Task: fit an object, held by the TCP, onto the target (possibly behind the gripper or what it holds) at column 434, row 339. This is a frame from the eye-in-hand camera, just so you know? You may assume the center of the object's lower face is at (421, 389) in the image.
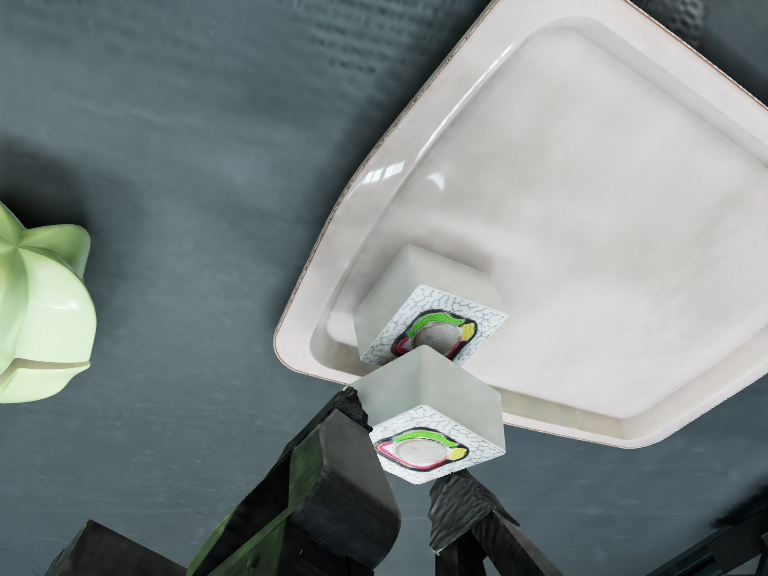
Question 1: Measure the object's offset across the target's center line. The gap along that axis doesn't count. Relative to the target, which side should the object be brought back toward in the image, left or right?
Right
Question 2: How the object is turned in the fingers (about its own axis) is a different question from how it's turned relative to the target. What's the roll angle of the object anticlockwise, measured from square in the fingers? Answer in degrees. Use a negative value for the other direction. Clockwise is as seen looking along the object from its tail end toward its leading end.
-4.7
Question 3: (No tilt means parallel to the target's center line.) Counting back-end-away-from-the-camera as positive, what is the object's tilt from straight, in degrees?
1.5 degrees
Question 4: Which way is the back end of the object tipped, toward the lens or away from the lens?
Away from the lens
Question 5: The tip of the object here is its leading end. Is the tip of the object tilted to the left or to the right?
The tip is tilted to the right.
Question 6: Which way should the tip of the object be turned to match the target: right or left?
Left
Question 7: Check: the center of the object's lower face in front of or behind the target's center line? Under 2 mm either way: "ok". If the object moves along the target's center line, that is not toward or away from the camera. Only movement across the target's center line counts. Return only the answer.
Behind
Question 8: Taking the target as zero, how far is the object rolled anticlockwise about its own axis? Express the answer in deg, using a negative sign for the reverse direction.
-12.1
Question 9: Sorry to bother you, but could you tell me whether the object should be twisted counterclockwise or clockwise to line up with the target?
Counterclockwise
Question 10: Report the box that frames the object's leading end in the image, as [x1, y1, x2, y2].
[340, 341, 502, 429]
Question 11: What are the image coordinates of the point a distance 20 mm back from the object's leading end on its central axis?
(420, 446)
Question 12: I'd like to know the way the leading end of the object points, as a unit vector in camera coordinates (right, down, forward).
[0.06, -0.74, 0.67]
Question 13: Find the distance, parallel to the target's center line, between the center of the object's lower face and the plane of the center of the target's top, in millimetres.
11.0 mm
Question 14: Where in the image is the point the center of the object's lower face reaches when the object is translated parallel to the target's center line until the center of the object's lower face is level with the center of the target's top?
(413, 363)
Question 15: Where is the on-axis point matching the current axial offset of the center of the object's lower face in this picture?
(443, 365)
